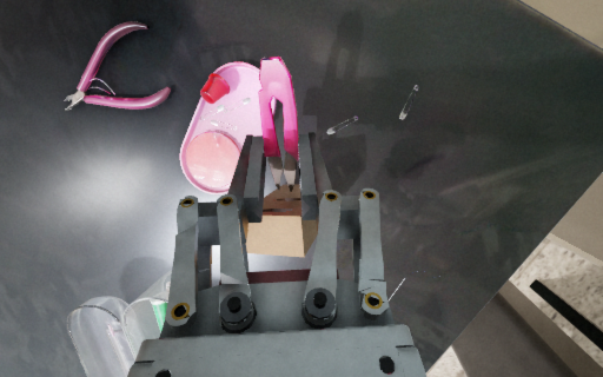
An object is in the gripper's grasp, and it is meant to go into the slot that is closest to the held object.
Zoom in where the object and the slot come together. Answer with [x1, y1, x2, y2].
[230, 130, 350, 250]
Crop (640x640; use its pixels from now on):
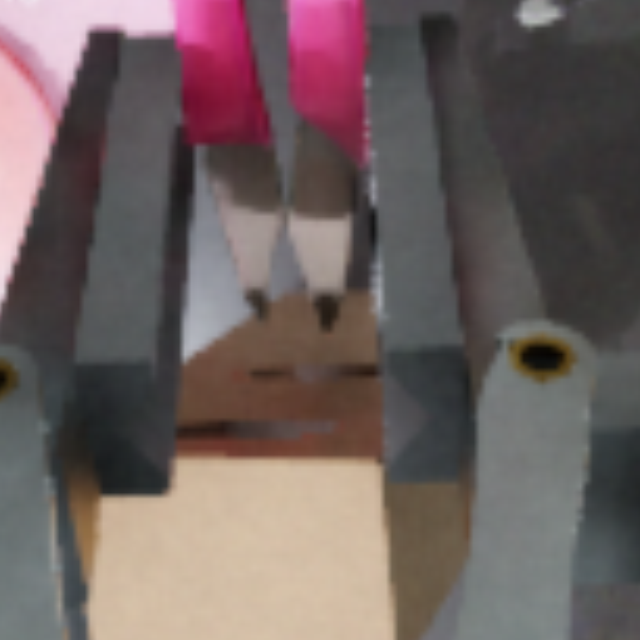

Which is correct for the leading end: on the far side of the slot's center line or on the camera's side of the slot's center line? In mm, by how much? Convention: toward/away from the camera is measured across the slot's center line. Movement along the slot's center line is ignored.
Hard to tell from this view: probably between 4.0 mm to the camera's side and 10.0 mm to the far side. A closer look or another angle would help.

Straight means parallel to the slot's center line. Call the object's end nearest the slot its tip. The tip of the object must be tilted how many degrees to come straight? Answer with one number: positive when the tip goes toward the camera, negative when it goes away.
+26°

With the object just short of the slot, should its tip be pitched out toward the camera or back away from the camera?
Out toward the camera

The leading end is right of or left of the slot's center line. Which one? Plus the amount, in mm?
Left, 2.2 mm

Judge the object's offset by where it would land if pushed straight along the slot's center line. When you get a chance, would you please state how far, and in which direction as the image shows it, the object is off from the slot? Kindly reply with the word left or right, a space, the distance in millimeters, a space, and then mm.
left 2.2 mm
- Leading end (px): (296, 334)
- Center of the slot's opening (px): (315, 372)
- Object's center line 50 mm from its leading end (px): (267, 23)
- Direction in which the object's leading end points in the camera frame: [0.03, 0.77, 0.64]
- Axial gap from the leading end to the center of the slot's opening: 5.5 mm
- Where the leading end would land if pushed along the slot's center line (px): (300, 370)
